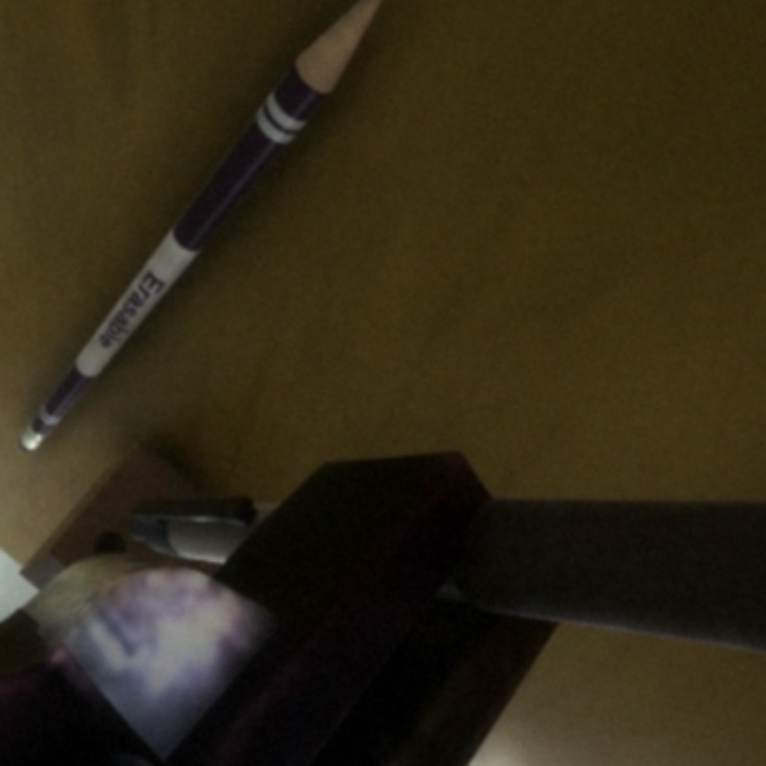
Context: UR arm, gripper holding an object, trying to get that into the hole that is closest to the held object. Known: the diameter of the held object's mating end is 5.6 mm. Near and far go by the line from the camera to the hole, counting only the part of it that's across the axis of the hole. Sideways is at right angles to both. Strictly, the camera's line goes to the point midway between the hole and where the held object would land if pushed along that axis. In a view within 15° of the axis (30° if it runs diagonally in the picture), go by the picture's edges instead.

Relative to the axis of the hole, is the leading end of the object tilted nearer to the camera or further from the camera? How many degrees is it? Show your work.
Leading end at [139, 526]
50 mm back along its center line: [275, 536]
If it were straight, that would be at [273, 449]
The difference has a component of 34.7 px nearer to the camera
At about 5.46 px/mm, that's 34.7 / 5.46 = 6.4 mm
Its rear end leans asin(6.4 / 50) = 7° that way, so its leading end points further from the camera
Final answer: Further, 7°
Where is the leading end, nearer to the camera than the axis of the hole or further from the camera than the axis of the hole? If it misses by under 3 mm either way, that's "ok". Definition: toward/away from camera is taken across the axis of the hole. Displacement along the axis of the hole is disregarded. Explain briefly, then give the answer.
Leading end at [139, 526], hole at [109, 547]
Gap along the axis ≈ 33.7 mm
Pushed straight in, it lands at [86, 557]
Its miss has a component of 25.3 px nearer to the camera
Scale that way ≈ 3.74 px/mm
Offset = 25.3 / 3.74 = 6.8 mm
Final answer: Nearer
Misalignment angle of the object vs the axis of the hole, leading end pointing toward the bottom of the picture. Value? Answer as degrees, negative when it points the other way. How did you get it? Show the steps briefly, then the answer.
Leading end at [139, 526]
50 mm back along its center line: [275, 536]
If it were straight, that would be at [273, 449]
The difference has a component of 76.1 px toward the bottom of the picture
At about 7.02 px/mm, that's 76.1 / 7.02 = 10.8 mm
Its rear end leans asin(10.8 / 50) = 12° that way, so its leading end points toward the top of the picture
Final answer: -12
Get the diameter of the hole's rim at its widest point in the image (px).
33 px
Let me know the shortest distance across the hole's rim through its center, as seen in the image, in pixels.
30 px
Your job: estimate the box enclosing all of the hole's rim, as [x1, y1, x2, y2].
[94, 531, 125, 564]
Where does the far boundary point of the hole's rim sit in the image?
[123, 540]
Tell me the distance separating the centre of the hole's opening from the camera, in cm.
17.3 cm
